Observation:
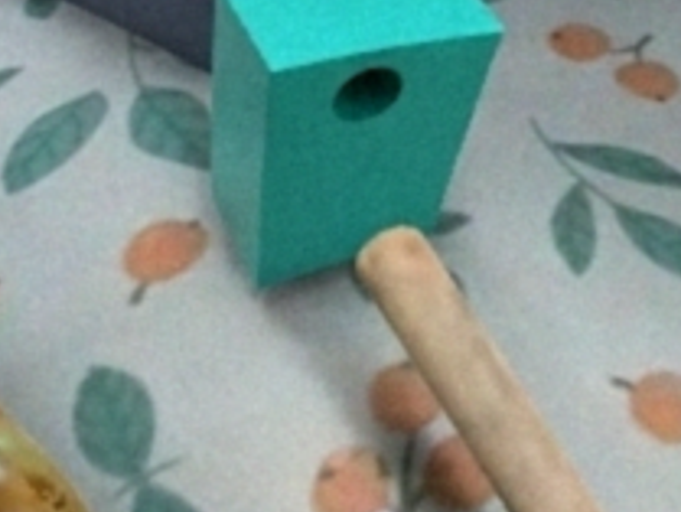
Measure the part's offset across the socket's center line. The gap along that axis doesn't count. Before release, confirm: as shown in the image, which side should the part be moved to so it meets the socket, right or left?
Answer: Right
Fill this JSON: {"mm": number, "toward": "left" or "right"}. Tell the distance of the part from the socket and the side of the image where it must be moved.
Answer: {"mm": 14.0, "toward": "right"}
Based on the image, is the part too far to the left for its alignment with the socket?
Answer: Yes
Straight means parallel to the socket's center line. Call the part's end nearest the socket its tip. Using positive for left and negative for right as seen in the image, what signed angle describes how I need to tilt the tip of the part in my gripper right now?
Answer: -2°
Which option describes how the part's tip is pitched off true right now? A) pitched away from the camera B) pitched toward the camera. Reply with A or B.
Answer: B
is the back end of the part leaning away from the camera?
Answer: yes
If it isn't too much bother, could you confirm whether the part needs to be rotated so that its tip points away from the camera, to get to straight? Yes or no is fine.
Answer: Yes
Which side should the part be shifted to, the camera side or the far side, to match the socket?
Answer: The camera side, 4.0 mm.
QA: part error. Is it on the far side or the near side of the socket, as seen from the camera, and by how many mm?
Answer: Far side, 4.0 mm
